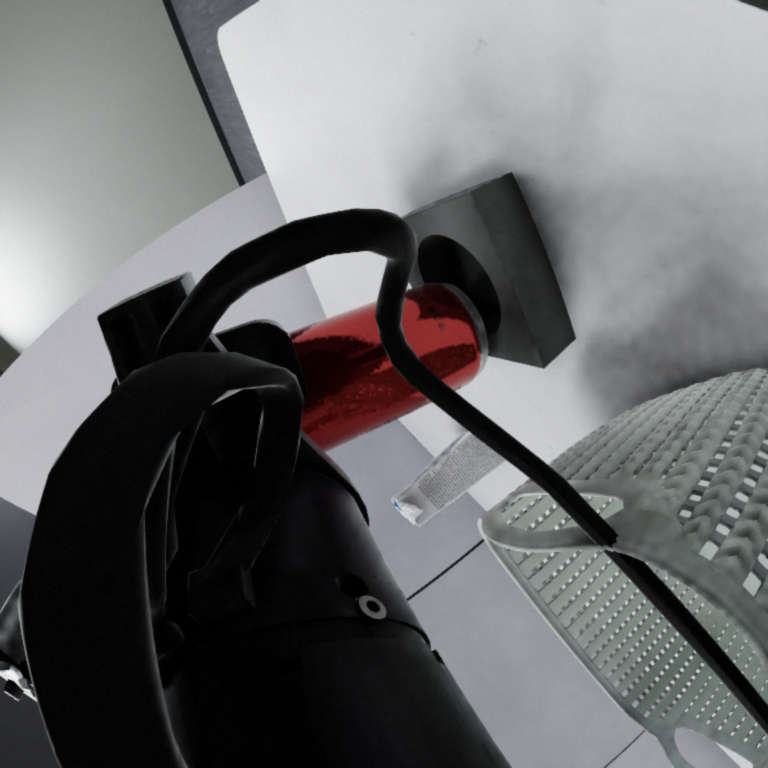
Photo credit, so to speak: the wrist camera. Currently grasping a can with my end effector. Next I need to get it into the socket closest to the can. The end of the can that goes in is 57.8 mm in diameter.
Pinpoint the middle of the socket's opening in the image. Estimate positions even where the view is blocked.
(456, 288)
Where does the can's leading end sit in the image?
(457, 329)
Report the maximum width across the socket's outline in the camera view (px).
119
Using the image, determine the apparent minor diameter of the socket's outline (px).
59
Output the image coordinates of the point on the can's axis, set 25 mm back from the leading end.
(418, 345)
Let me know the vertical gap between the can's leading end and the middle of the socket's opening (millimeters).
7.1
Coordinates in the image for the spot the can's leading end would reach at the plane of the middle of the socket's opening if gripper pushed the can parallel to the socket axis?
(466, 323)
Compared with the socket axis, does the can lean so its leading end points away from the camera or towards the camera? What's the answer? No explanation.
Away
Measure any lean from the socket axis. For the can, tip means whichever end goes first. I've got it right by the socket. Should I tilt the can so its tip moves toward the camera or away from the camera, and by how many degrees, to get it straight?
Tip toward the camera, 5°
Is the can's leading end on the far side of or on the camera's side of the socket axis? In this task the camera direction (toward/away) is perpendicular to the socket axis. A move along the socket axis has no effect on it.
Far side
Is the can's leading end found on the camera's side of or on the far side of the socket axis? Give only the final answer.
Far side
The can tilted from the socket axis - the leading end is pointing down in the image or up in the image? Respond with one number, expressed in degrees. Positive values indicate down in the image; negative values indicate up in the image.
12
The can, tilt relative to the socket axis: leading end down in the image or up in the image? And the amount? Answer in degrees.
12 degrees down
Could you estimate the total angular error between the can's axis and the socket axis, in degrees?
13
